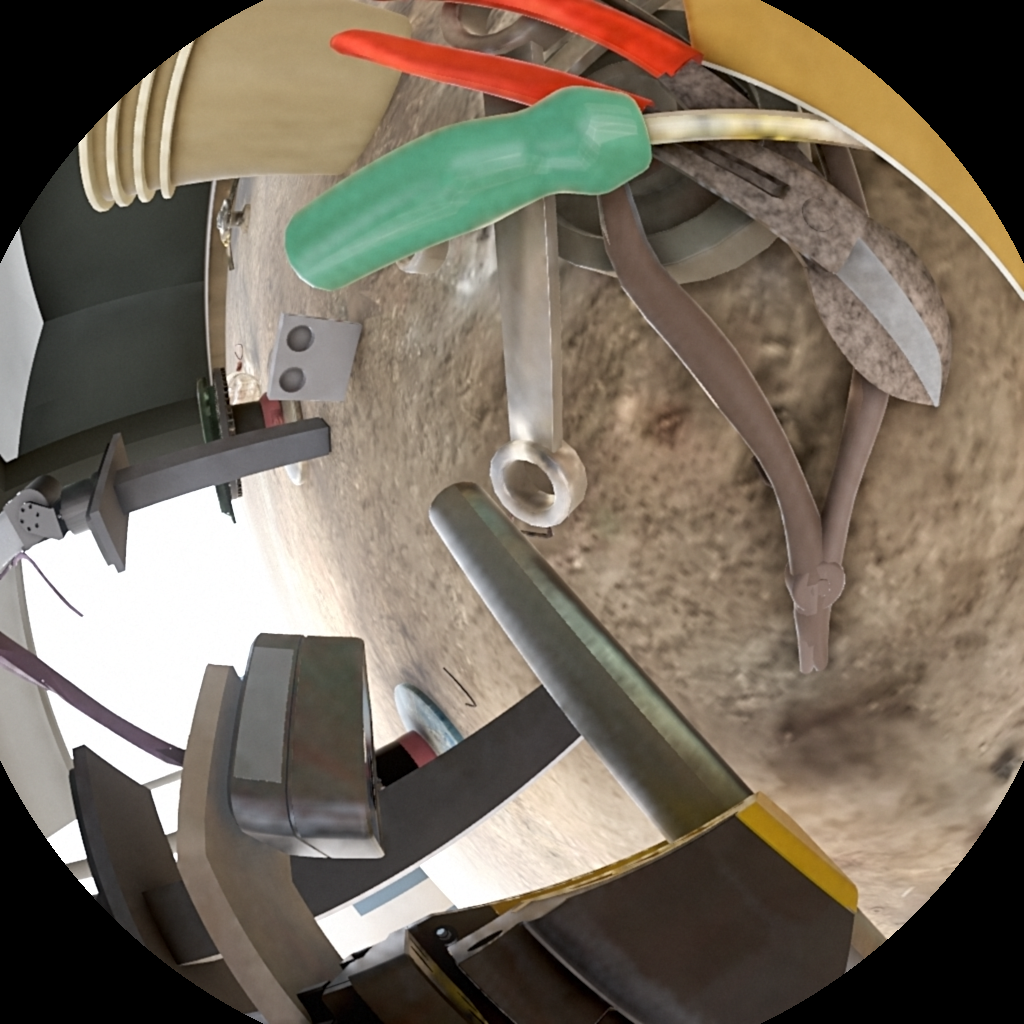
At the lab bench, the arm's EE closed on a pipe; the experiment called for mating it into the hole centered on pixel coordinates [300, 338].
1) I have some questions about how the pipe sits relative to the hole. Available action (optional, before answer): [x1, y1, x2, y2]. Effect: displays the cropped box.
[170, 220, 710, 760]
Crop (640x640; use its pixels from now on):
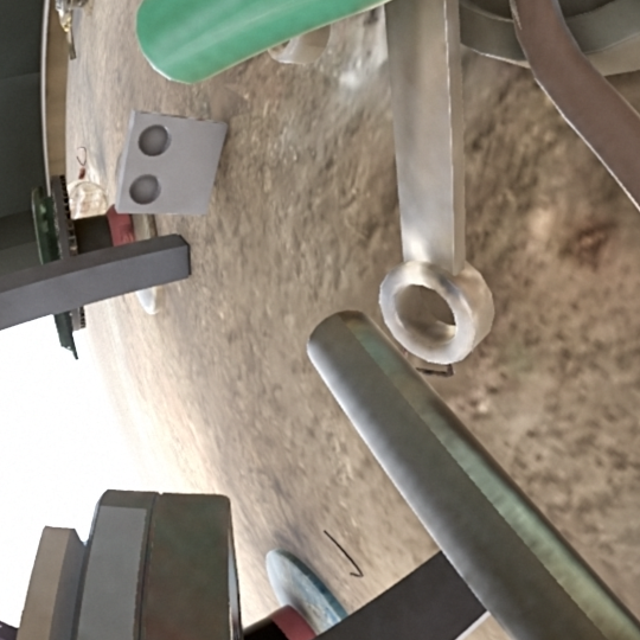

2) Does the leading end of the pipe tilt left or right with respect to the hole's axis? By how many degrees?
Right, 10°

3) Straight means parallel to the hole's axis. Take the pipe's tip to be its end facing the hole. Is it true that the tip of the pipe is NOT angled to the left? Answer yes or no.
yes

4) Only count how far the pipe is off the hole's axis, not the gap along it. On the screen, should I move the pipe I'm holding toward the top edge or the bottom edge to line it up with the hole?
top

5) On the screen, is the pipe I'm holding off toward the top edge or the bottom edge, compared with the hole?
bottom

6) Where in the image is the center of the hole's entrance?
(154, 140)

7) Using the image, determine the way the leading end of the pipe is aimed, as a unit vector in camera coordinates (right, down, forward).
[-0.52, -0.57, 0.64]

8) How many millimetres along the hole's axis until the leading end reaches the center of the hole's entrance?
Unclear at this size: probably 241 to 281 mm. A closer look would settle it.

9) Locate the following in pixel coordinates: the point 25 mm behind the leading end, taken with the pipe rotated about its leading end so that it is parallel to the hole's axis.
(385, 378)
